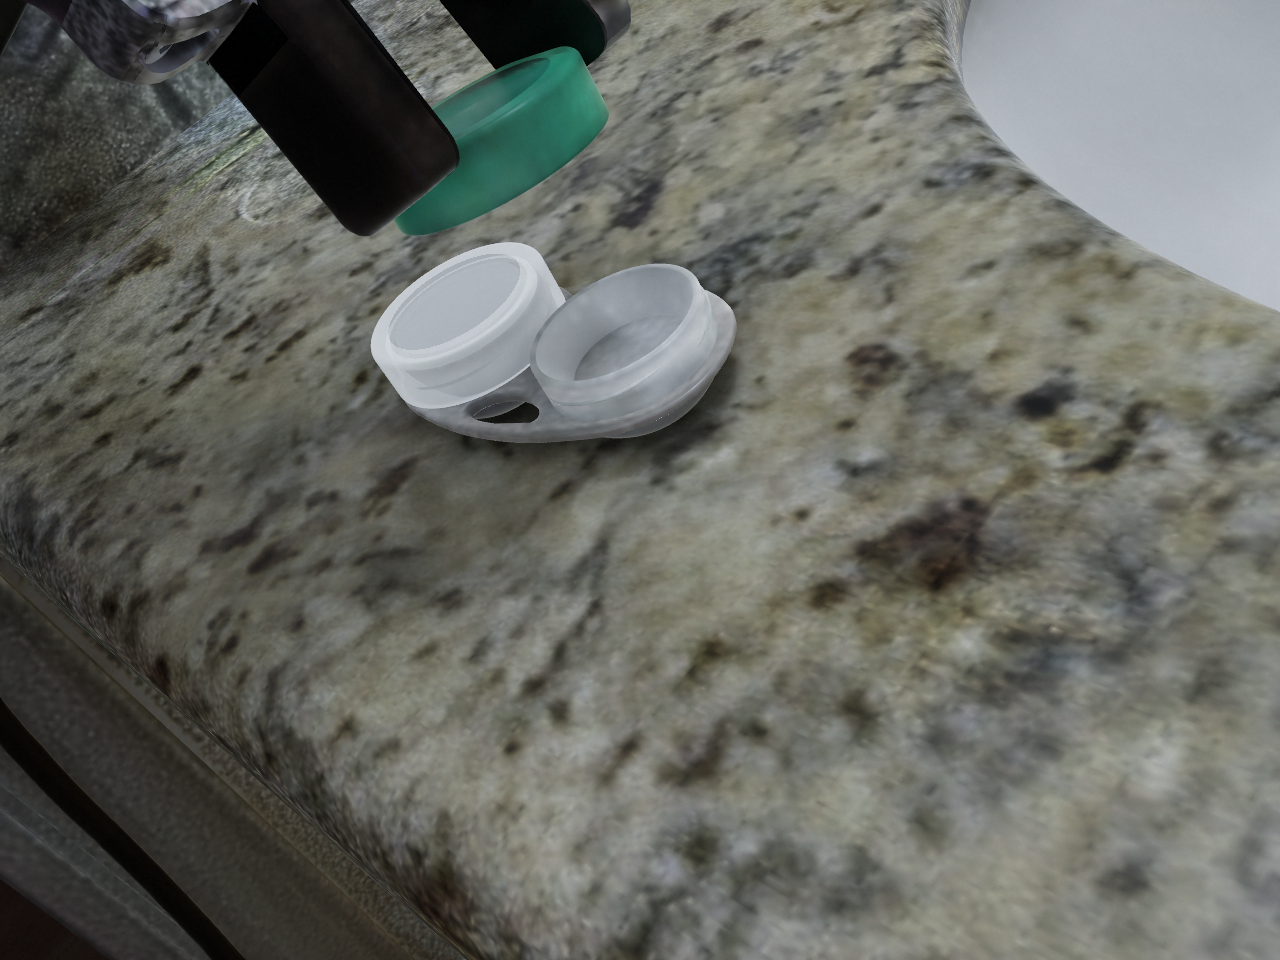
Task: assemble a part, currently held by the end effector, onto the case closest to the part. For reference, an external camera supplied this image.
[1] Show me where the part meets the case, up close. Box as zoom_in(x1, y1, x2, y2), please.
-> zoom_in(250, 0, 830, 580)
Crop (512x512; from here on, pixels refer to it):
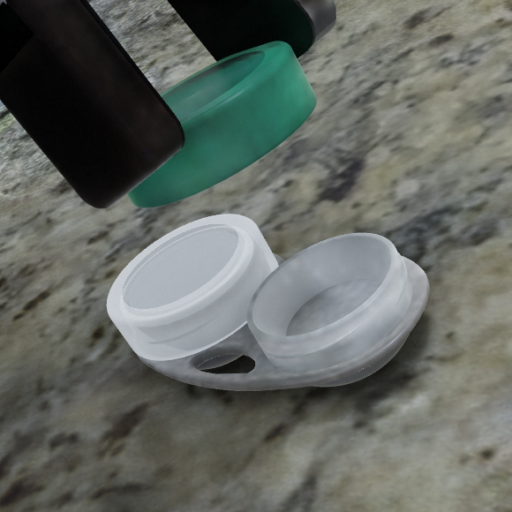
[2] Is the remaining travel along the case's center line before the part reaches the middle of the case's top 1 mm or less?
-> No
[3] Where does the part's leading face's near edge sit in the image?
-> [236, 174]
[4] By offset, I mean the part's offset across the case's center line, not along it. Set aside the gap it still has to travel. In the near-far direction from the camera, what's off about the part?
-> It's too near the camera.
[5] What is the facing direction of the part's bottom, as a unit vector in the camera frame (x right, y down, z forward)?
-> [0.45, 0.76, 0.46]
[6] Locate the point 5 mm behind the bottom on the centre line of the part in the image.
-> [206, 119]
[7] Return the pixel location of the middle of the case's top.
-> [319, 284]
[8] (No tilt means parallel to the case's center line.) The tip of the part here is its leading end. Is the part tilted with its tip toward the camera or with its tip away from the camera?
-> It's tilted 8° with its tip toward the camera.
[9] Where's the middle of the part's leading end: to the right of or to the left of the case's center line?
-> Left
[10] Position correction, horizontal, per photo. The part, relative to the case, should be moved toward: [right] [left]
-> Right
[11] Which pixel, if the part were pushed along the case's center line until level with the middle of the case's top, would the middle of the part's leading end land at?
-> [306, 295]
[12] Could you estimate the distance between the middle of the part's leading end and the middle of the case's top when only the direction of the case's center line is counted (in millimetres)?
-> 27.7 mm
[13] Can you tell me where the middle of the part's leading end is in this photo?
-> [224, 150]
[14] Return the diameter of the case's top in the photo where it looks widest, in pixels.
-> 167 px
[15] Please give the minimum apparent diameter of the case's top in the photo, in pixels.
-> 82 px
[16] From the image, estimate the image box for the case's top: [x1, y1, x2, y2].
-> [245, 231, 396, 340]
